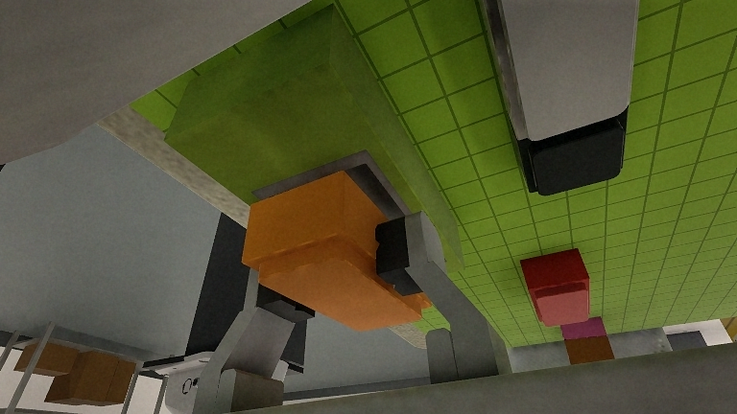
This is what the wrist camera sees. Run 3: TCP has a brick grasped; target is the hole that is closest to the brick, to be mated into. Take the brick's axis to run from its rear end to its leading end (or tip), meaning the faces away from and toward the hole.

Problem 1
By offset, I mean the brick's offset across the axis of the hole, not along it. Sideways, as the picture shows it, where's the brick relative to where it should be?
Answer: Too far left
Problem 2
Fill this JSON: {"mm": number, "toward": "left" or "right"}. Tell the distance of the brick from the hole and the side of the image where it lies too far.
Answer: {"mm": 5, "toward": "left"}
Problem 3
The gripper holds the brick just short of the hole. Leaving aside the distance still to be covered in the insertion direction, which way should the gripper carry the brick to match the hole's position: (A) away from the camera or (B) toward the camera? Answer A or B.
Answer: A
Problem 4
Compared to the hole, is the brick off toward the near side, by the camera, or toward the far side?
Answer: Toward the near side, 10 mm.
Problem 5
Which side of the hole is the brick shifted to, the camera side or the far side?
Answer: The camera side, 10 mm.
